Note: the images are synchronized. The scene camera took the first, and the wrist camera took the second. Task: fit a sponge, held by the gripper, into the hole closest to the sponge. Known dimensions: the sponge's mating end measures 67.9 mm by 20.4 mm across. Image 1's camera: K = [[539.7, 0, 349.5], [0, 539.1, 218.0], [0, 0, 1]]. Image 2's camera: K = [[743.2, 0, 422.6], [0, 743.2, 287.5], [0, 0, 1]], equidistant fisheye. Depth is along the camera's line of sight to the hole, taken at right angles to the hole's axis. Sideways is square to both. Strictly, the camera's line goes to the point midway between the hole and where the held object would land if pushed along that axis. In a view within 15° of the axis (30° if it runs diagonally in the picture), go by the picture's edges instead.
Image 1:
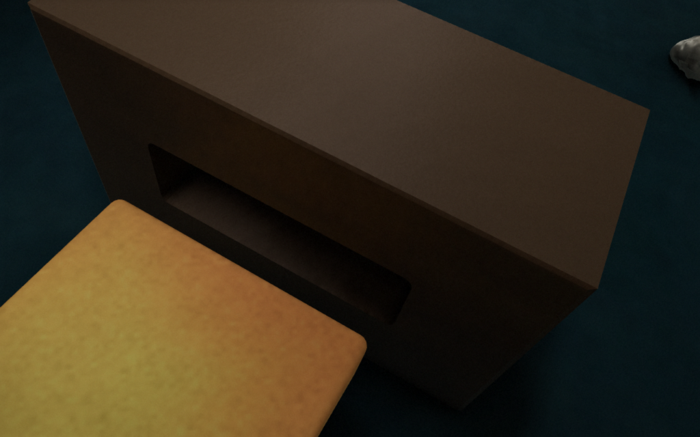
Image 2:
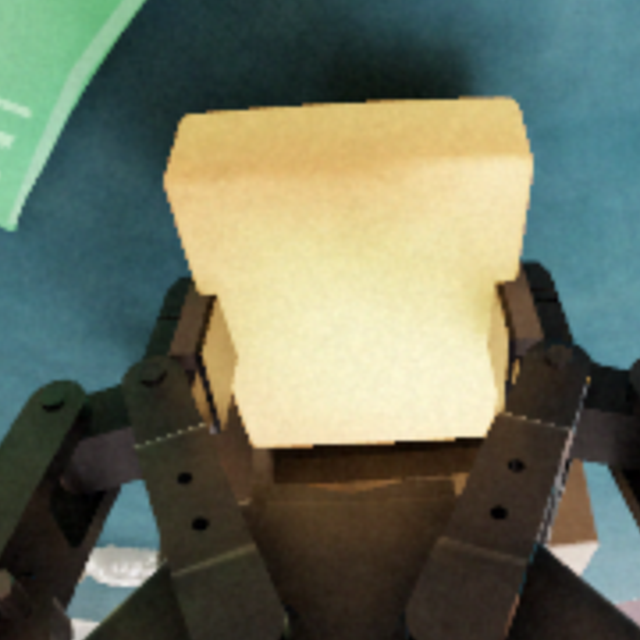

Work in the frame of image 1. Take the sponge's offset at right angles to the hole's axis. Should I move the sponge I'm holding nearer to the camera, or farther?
I should move it nearer.
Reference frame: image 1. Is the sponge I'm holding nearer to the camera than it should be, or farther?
It's farther than it should be.
